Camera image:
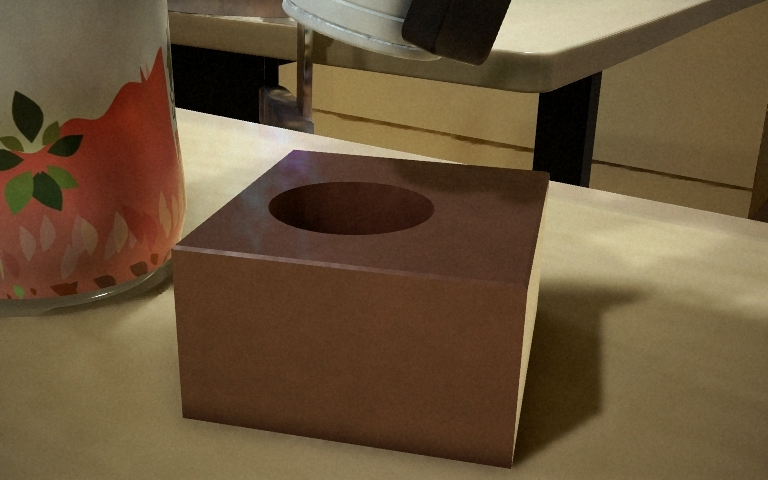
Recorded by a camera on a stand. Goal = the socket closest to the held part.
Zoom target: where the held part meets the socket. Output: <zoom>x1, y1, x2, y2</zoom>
<zoom>160, 0, 510, 350</zoom>
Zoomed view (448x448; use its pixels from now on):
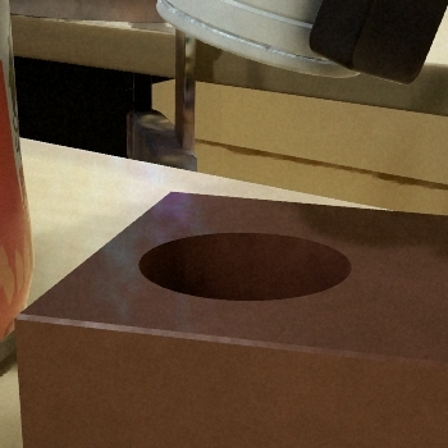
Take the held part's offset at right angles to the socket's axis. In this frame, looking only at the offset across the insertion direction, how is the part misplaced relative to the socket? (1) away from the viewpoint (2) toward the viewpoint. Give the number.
1
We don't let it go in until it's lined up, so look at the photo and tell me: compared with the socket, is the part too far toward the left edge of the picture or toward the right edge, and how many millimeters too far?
Toward the right edge, 2 mm
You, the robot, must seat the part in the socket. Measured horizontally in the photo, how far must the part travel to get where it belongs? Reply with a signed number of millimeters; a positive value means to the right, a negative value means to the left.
-2 mm
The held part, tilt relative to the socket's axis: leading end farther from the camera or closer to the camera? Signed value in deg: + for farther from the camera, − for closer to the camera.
4
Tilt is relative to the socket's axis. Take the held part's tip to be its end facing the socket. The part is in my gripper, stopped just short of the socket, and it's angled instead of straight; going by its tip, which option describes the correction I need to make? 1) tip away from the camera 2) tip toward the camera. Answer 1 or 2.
2
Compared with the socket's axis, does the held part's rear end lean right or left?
right
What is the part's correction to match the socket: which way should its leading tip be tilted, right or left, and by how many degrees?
Right, 15 degrees
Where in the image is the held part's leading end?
(260, 40)
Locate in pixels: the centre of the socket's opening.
(245, 263)
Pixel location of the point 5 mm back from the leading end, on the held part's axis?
(269, 7)
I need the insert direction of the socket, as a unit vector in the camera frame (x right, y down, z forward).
[-0.02, 0.93, 0.36]
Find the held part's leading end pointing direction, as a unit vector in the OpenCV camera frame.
[-0.29, 0.87, 0.40]
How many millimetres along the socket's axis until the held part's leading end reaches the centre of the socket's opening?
33 mm
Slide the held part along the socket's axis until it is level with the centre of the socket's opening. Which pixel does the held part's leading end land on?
(256, 252)
